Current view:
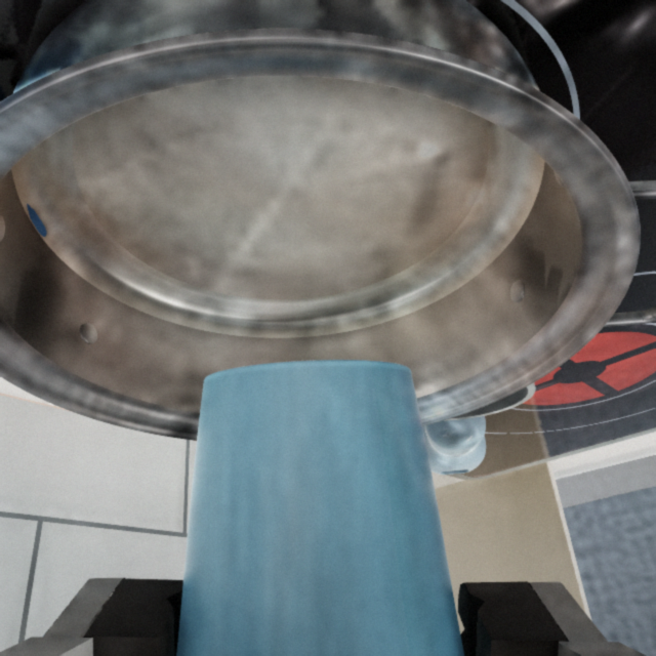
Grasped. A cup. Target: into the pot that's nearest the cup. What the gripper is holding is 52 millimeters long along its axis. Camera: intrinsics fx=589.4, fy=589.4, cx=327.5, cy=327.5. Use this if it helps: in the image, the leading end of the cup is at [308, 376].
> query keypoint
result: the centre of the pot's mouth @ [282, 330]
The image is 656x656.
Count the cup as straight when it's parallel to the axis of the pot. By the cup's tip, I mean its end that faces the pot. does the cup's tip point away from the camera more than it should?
no
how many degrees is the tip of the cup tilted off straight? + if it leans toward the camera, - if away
+18°
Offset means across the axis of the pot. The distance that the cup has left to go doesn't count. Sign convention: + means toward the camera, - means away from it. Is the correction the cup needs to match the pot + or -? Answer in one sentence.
The correction is +.
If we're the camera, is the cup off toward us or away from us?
away from us
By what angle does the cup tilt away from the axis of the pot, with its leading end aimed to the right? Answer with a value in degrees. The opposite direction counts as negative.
0
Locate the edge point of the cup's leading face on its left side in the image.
[204, 380]
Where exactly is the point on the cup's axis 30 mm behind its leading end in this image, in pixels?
[317, 582]
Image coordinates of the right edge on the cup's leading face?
[410, 371]
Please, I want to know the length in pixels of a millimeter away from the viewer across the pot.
3.3
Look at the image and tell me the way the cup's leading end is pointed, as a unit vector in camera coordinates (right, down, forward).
[-0.05, -0.98, 0.21]
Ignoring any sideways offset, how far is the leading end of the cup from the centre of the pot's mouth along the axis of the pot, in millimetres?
6.0 mm
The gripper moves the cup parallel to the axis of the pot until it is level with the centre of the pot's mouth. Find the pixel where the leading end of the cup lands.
[306, 342]
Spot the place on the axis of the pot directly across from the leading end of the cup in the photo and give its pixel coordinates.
[283, 365]
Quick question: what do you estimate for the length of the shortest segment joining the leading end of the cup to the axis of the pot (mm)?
5.5 mm
